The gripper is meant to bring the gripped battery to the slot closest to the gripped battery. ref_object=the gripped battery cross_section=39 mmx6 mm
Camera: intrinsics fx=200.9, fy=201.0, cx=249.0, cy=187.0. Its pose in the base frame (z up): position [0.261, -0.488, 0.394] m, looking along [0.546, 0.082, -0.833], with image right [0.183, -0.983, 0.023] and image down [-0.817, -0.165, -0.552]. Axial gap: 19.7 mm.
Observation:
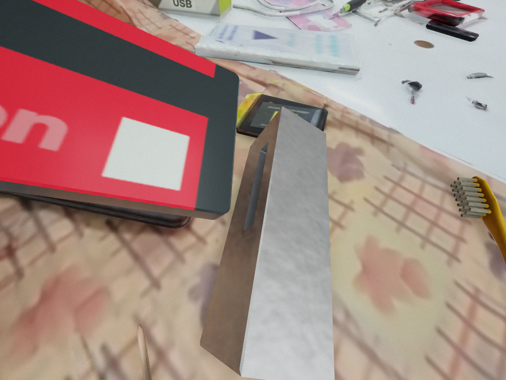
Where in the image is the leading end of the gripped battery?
(231, 140)

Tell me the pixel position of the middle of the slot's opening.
(257, 181)

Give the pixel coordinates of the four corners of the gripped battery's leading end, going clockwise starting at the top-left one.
(240, 74), (230, 215), (220, 221), (232, 90)

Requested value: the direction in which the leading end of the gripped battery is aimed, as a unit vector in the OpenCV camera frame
[0.90, 0.20, 0.39]

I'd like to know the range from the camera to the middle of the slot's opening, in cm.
8.1 cm

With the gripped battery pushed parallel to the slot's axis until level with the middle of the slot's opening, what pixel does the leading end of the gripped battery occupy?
(296, 173)

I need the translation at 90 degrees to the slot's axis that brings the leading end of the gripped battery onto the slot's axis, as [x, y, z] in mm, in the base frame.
[11.7, 11.4, -23.0]

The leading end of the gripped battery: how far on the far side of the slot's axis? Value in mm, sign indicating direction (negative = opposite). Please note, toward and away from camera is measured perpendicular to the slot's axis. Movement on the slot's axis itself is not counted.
-27.1

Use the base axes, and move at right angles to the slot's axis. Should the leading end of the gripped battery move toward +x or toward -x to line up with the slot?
+x

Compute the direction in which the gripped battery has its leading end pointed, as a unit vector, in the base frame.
[0.22, -0.88, -0.42]

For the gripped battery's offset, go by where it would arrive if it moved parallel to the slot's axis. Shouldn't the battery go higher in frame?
No

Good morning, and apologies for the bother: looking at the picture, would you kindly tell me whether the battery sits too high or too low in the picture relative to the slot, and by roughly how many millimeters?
Too high, by 7.8 mm

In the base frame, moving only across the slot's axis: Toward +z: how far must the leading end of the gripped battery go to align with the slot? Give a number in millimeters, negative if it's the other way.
-23.0

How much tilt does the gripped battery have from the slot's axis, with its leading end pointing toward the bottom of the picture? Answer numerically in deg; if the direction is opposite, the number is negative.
-10

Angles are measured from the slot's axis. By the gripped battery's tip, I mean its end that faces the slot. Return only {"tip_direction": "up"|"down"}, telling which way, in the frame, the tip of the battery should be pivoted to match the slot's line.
{"tip_direction": "down"}

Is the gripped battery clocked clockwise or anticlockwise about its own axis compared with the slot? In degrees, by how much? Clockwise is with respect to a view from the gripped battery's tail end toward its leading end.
5° clockwise

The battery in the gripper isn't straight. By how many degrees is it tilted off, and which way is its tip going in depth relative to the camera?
7°, tip away from the camera

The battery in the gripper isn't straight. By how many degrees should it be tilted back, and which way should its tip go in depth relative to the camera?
7°, tip toward the camera
